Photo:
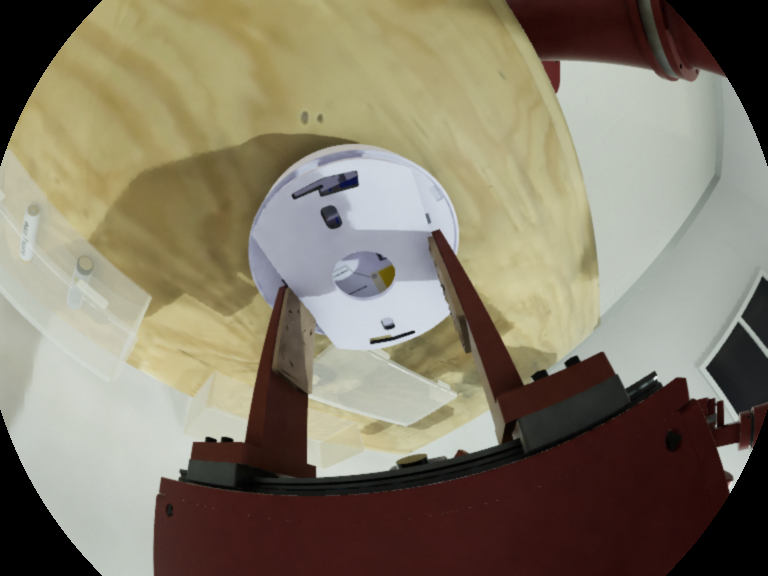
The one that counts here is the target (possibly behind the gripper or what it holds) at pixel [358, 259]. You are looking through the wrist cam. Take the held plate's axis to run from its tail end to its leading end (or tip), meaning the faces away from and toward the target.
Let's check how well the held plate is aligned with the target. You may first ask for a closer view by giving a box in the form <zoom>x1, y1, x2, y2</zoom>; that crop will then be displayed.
<zoom>170, 0, 600, 430</zoom>
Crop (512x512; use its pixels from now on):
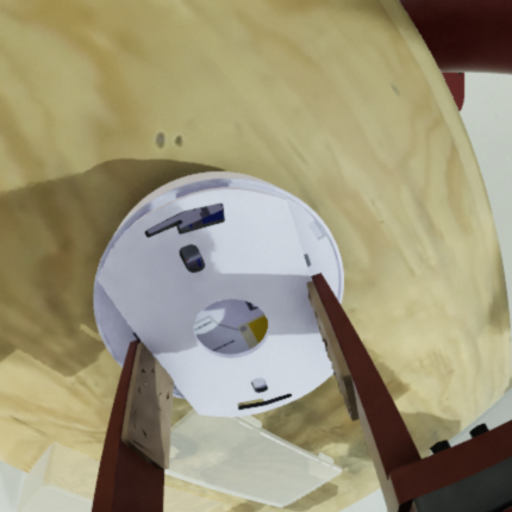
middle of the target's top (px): x=223, y=308
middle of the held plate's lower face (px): x=230, y=327
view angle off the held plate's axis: 39°
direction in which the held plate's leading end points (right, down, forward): [-0.08, -0.66, 0.75]

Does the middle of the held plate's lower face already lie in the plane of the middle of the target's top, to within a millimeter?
no
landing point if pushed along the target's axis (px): x=224, y=306

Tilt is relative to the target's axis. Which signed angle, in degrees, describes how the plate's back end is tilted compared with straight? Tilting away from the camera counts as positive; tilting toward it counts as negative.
+2°

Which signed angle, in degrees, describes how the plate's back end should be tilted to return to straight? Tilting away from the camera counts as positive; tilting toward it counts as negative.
-2°

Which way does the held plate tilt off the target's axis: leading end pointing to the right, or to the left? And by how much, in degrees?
right, 9°

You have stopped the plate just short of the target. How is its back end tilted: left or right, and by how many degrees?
Left, 9°
